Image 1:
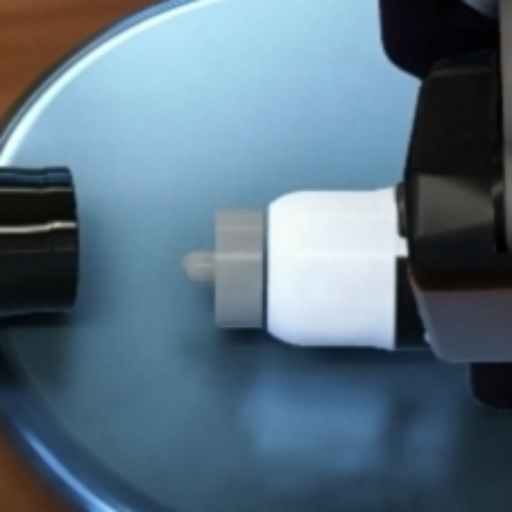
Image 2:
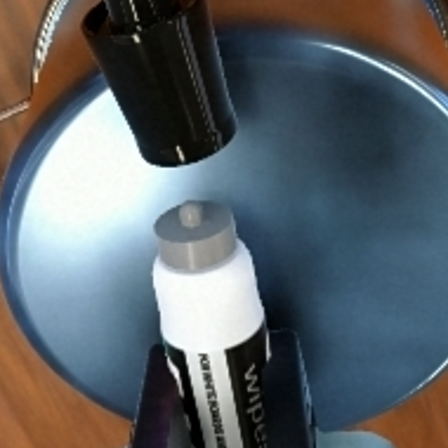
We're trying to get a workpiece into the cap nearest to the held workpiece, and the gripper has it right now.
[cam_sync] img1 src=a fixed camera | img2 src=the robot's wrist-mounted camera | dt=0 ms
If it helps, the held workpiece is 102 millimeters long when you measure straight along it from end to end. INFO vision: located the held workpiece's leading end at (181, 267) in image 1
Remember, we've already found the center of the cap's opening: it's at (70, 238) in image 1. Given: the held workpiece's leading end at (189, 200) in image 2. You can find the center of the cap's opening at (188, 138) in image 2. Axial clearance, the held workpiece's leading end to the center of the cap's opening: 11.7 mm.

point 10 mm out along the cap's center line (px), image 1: (162, 235)
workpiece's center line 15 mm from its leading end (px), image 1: (320, 268)
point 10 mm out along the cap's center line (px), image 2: (207, 191)
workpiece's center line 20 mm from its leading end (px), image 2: (209, 305)
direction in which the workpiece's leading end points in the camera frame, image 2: [-0.17, -0.90, -0.40]
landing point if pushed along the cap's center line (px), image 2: (166, 140)
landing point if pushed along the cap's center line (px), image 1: (73, 271)
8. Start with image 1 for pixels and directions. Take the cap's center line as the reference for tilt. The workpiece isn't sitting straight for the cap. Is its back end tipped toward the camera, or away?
Toward
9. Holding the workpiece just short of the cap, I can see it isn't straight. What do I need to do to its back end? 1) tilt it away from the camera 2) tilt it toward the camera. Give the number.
1
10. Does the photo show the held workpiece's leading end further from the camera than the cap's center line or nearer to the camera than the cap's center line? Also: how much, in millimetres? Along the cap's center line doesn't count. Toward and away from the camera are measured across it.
1.3 mm nearer
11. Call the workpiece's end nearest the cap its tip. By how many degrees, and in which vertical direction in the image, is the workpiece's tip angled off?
2° up
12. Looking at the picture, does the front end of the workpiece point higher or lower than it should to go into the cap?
higher
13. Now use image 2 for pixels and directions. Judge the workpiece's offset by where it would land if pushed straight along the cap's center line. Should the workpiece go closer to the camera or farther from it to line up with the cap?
Closer
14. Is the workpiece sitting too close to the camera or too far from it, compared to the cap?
Too far
